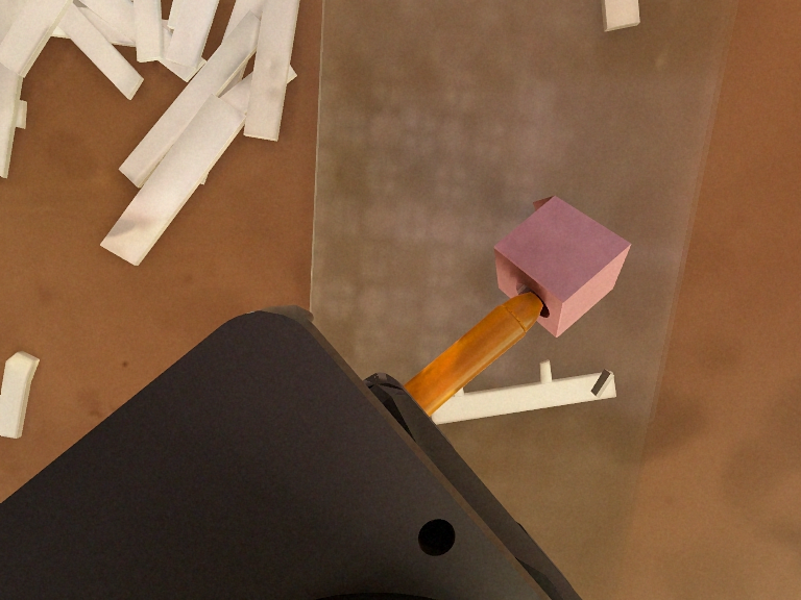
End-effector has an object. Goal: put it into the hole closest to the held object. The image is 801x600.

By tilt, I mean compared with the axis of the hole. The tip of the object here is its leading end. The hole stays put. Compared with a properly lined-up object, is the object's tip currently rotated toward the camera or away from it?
The tip is rotated 5° toward the camera.

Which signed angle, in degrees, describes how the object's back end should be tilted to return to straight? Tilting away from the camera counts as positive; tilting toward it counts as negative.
-5°

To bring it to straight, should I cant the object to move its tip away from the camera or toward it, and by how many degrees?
Tip away from the camera, 5°

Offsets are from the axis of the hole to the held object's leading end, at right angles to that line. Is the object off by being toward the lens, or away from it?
Toward the lens, 8.3 mm.

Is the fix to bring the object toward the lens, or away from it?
Away from the lens, 8.3 mm.
